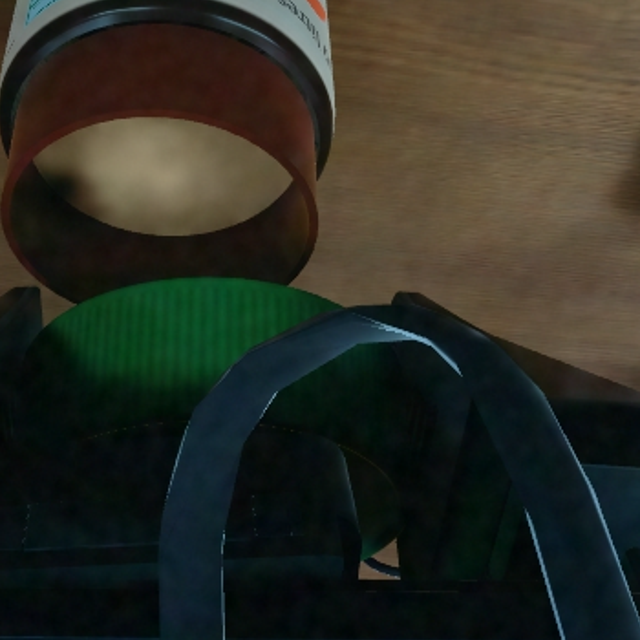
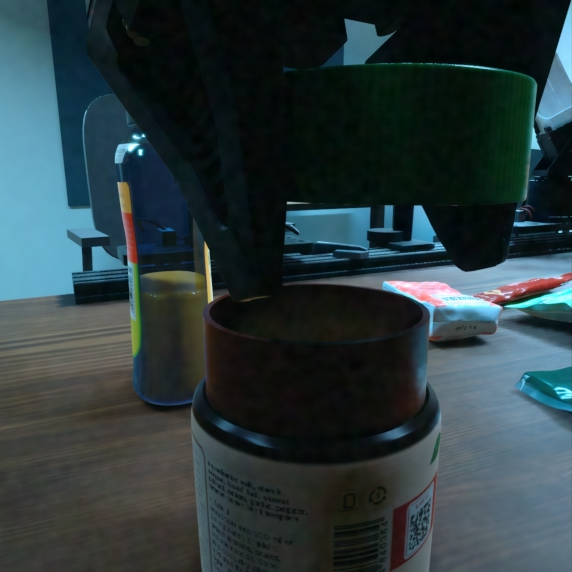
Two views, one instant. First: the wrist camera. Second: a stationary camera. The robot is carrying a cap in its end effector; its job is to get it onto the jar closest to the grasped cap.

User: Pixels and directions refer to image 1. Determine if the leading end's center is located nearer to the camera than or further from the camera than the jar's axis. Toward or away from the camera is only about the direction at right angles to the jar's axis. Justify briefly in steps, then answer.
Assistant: Image 1: leading end at [211, 393], jar at [159, 230]
Image 2: leading end at [373, 195], jar at [314, 307]
Let g be the gap along the axis, d the offset away from image 1's camera, and s the offset to the right in image 1
s ≈ 10.8 mm
In image 1 it looks 28.2 mm out along the axis: 0.75 g + 0.66 d - 0.02 s = 28.2
In image 2 it looks 27.5 mm out along the axis: 0.96 g - 0.23 d + 0.14 s = 27.5
Solving: g = 29.4 mm, d = 9.7 mm
Final answer: Further

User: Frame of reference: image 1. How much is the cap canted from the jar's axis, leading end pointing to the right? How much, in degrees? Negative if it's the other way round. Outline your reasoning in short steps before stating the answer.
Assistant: Leading end at [211, 393]
10 mm back along its center line: [210, 442]
If it were straight, that would be at [210, 441]
The difference has a component of 0.5 px to the right
At about 5.76 px/mm, that's 0.5 / 5.76 = 0.1 mm
Its back end leans asin(0.1 / 10) = 1° that way, so its leading end points to the left
Final answer: -1

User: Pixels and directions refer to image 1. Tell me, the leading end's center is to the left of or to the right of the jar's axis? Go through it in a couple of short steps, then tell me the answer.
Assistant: Leading end at [211, 393], jar at [159, 230]
Gap along the axis ≈ 29.3 mm
Pushed straight on, it lands at [214, 266]
Its miss has a component of 56.8 px to the right
Scale that way ≈ 5.25 px/mm
Offset = 56.8 / 5.25 = 10.8 mm
Final answer: Right

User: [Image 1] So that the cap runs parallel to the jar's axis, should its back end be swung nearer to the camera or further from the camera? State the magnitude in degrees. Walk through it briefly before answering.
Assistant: Leading end at [211, 393]
10 mm back along its center line: [210, 442]
If it were straight, that would be at [210, 441]
The difference has a component of 0.5 px further from the camera
At about 2.89 px/mm, that's 0.5 / 2.89 = 0.2 mm
Its back end leans asin(0.2 / 10) = 1° that way, so its leading end points nearer to the camera
Final answer: Nearer, 1°
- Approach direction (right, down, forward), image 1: [0.02, -0.83, 0.56]
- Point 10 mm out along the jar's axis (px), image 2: [314, 270]
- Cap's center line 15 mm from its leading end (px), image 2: [376, 131]
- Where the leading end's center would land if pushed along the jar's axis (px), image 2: [370, 310]
